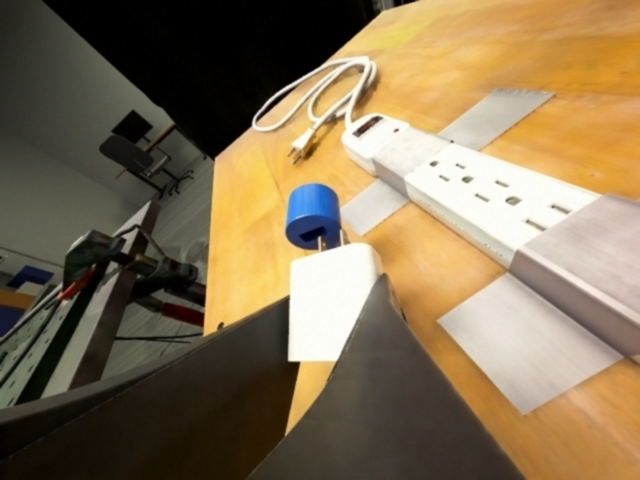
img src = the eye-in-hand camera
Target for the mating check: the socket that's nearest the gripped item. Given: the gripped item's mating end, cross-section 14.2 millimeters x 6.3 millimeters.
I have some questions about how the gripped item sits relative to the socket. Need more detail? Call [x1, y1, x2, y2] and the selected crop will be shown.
[280, 180, 430, 330]
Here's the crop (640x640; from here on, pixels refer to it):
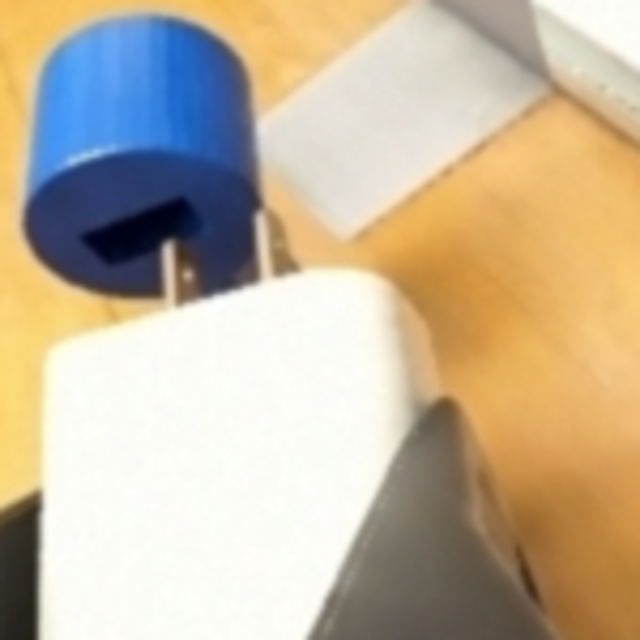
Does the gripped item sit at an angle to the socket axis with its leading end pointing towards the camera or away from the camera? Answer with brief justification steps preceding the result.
If it were straight, the gripped item would be seen about 51° from end-on
It's seen about 60° from end-on
Its back end leans 60 - 51 = 9° away from the camera, so its leading end points towards the camera
Answer: Towards
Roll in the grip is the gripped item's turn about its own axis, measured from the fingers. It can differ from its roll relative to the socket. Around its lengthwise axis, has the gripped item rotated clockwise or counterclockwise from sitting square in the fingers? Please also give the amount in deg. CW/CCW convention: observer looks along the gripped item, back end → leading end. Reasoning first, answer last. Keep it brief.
Across its leading end, its midline runs from [174, 244] to [275, 211]
Square in the fingers, that would run from [173, 244] to [275, 212]
So it's rolled about 1° counterclockwise
Answer: 1° counterclockwise
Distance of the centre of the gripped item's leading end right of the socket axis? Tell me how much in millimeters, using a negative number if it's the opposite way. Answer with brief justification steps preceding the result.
Leading end at [223, 228], socket at [144, 233]
Gap along the axis ≈ 3.3 mm
Pushed straight in, it lands at [222, 208]
Its miss has a component of 78.5 px right
Scale that way ≈ 7.73 px/mm
Offset = 78.5 / 7.73 = 10.2 mm
Answer: +10.2
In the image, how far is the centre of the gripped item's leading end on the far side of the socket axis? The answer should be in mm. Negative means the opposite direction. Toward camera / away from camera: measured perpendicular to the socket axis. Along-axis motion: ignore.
-4.6
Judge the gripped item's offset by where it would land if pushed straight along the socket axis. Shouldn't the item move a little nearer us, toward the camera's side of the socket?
No
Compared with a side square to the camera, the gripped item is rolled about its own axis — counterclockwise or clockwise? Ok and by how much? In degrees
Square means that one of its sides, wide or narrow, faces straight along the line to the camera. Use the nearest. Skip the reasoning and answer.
25° counterclockwise
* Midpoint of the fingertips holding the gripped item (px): [254, 464]
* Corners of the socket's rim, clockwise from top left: [76, 236], [182, 195], [212, 230], [109, 267]
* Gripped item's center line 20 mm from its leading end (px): [236, 380]
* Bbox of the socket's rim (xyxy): [76, 195, 212, 267]
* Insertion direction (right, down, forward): [-0.02, -0.80, 0.60]
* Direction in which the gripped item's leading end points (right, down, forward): [-0.04, -0.88, 0.48]
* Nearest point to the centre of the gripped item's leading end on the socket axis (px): [144, 253]
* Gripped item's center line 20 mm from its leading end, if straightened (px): [233, 369]
